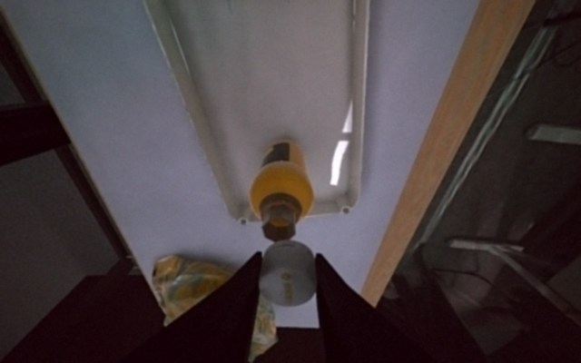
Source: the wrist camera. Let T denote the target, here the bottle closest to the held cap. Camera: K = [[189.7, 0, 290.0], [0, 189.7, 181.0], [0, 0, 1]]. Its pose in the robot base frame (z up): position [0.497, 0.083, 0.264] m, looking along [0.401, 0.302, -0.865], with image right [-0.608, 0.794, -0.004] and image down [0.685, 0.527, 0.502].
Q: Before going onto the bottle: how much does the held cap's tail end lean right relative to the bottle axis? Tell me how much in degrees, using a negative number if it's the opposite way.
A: -1.2
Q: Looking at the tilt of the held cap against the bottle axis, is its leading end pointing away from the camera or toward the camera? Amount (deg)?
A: 5.5° away
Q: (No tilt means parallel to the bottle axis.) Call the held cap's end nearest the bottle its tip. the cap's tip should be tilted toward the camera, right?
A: yes
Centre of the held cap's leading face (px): (288, 259)
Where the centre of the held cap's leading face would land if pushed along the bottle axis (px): (289, 227)
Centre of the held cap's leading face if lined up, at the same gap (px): (276, 263)
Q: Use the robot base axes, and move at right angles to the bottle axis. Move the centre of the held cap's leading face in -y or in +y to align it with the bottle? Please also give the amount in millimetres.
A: 3.8 mm -y
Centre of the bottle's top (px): (279, 231)
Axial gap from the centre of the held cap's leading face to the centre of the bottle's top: 27.3 mm
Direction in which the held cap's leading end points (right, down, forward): [0.02, -0.42, 0.91]
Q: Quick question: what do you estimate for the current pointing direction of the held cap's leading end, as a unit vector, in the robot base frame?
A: [0.07, 0.07, -1.00]
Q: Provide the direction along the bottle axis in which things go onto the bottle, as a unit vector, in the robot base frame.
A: [0.00, 0.00, -1.00]
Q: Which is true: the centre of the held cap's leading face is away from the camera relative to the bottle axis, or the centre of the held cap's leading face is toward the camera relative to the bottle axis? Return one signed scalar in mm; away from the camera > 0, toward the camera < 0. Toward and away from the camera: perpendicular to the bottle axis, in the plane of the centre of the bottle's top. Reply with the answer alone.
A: -3.9
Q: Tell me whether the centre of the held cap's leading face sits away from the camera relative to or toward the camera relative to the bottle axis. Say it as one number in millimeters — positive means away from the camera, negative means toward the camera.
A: -3.9
